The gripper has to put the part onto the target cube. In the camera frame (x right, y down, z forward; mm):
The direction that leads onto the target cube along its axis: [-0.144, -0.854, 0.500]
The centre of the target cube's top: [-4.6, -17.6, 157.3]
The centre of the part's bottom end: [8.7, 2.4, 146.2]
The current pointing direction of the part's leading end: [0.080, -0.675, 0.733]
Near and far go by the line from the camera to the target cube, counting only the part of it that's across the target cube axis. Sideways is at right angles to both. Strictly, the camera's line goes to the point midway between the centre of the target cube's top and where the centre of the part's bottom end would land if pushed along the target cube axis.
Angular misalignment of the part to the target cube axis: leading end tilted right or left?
right
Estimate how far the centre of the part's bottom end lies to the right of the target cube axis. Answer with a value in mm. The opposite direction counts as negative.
10
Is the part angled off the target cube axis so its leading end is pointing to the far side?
yes
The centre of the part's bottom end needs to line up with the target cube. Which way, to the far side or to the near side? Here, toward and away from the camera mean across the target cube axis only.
near side
